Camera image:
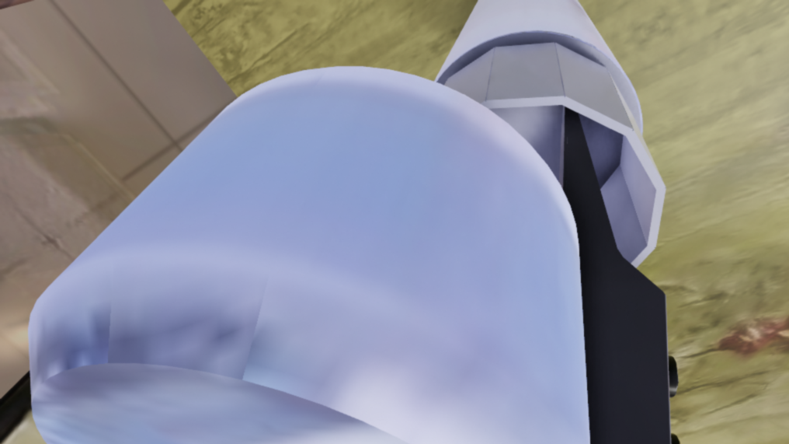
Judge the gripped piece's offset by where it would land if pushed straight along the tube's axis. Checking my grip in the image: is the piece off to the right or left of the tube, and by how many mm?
Left, 21.4 mm

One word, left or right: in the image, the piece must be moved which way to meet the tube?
right

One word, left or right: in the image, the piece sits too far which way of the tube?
left

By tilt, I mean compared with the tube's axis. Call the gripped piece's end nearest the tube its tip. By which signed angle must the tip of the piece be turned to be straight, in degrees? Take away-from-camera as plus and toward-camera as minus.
+7°

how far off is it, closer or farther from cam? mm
closer, 7.8 mm

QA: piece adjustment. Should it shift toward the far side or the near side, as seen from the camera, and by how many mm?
Far side, 7.8 mm

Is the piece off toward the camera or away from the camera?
toward the camera
